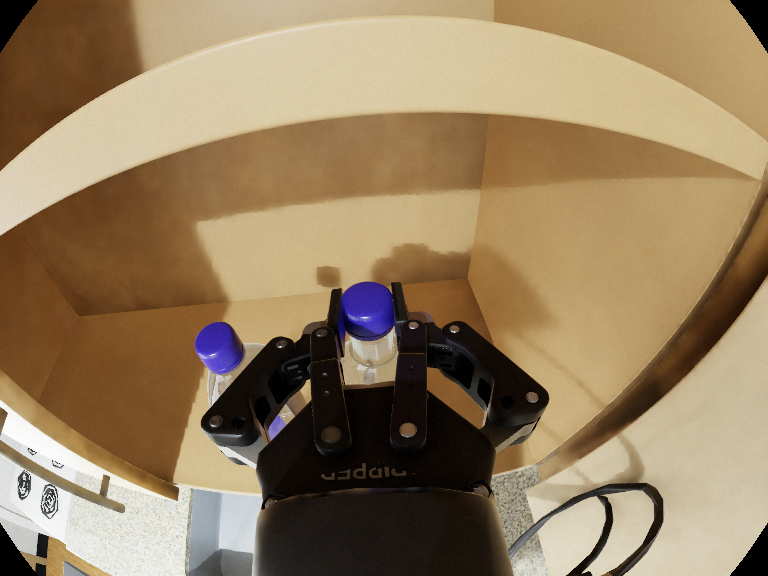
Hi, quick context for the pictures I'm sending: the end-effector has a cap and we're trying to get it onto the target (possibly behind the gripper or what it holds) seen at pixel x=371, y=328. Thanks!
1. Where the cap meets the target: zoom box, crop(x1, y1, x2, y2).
crop(320, 280, 420, 380)
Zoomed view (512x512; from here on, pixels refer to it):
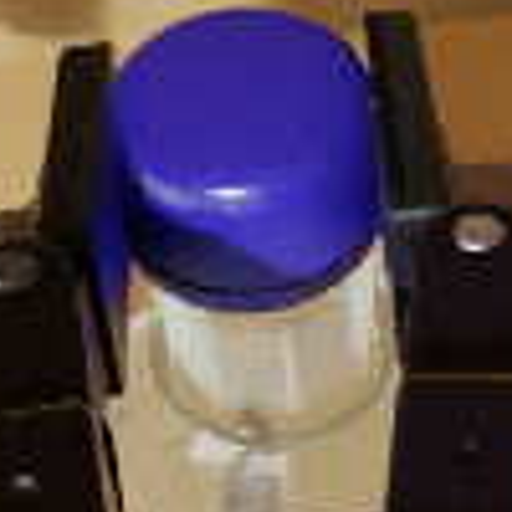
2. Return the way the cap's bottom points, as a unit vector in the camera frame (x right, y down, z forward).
[0.05, 0.73, 0.68]
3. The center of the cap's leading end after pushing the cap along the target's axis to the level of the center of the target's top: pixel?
(253, 218)
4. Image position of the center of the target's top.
(262, 248)
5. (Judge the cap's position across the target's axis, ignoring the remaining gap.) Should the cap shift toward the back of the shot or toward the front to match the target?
Toward the front
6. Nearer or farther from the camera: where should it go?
nearer
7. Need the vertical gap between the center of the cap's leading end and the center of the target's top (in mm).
2 mm
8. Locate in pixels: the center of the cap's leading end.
(252, 208)
